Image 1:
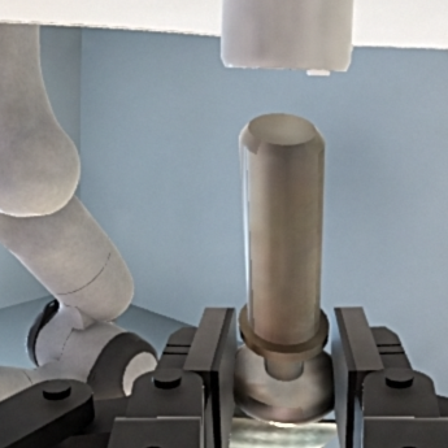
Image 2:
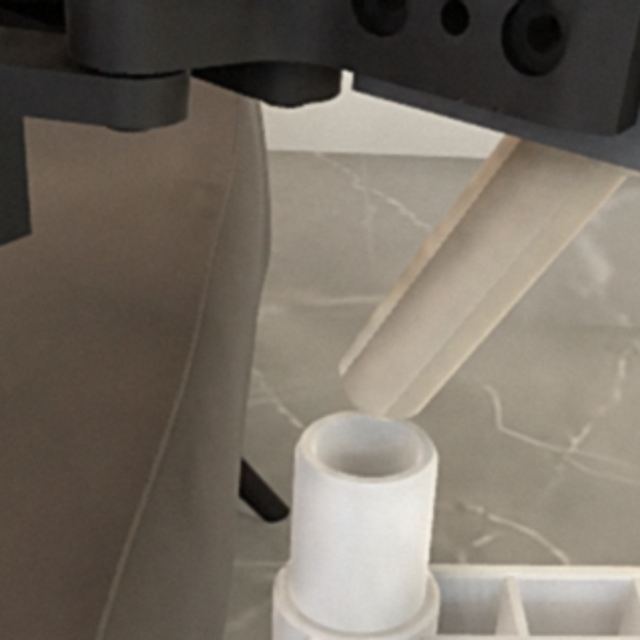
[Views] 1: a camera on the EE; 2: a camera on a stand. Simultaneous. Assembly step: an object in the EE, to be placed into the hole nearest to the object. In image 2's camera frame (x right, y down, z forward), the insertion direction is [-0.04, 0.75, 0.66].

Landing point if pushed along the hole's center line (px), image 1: [284, 68]
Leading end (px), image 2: [373, 389]
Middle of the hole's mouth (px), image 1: [285, 68]
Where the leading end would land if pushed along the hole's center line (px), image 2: [369, 447]
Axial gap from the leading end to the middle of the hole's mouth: 9 mm
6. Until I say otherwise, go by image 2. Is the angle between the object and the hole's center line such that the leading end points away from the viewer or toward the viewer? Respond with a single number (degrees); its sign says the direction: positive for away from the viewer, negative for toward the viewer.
+16
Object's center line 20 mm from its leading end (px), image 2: [449, 290]
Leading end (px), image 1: [282, 127]
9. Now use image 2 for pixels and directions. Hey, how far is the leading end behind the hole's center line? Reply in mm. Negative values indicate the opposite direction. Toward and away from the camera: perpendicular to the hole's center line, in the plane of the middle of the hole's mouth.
0
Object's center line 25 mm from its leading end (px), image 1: [278, 243]
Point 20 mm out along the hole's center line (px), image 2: [376, 315]
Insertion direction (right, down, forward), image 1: [0.03, -0.98, -0.18]
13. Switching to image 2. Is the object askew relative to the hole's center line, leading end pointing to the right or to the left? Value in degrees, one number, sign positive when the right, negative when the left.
-25
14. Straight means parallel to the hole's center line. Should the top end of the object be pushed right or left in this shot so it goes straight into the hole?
Left.
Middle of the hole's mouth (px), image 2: [367, 445]
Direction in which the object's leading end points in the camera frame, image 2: [-0.45, 0.46, 0.76]
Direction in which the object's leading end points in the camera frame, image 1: [0.00, -0.77, -0.63]
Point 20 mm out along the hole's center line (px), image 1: [280, 195]
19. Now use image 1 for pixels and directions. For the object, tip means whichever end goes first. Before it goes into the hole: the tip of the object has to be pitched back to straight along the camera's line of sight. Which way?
Away from the lens
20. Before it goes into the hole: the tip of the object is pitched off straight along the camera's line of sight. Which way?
Toward the lens
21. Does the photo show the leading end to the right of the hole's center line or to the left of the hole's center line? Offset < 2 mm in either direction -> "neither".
neither
